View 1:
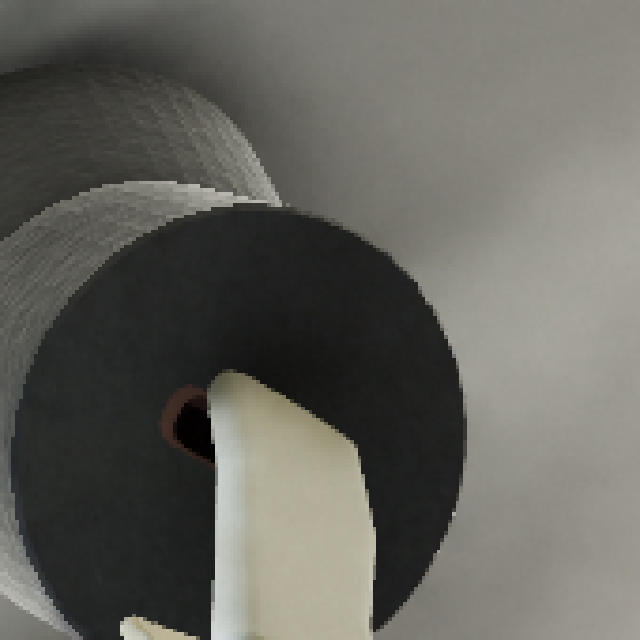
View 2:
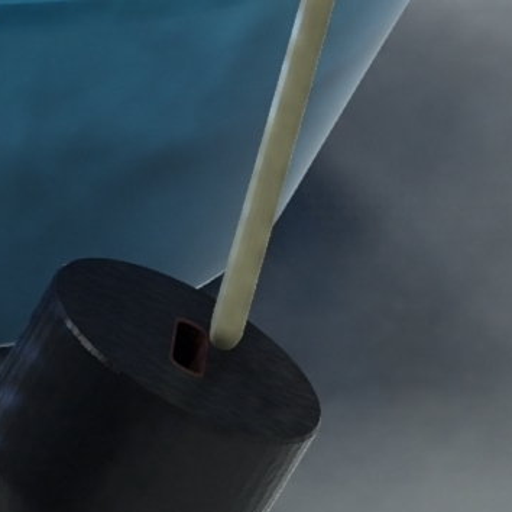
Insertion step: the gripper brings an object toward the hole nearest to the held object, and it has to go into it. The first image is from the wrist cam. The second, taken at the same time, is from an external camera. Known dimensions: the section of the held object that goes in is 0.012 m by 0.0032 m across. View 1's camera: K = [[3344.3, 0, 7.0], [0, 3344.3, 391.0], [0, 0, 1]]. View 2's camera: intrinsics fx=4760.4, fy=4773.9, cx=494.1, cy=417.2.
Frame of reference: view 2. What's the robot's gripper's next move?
Swing the object's rear end 14.9° right and 15.5° toward the camera, pivoting on its leading end. Move the object 3 mm left. Then slide it straight in.
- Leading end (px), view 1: [280, 417]
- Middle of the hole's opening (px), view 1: [248, 452]
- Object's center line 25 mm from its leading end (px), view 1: [301, 491]
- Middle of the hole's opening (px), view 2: [189, 347]
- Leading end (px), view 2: [220, 349]
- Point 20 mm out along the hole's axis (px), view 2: [270, 209]
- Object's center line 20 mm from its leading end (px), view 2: [266, 185]
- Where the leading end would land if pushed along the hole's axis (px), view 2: [213, 360]
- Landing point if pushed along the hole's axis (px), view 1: [271, 414]
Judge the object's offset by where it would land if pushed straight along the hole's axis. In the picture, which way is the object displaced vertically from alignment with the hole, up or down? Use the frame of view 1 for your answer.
Up
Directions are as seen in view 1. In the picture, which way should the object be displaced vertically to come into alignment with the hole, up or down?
Down
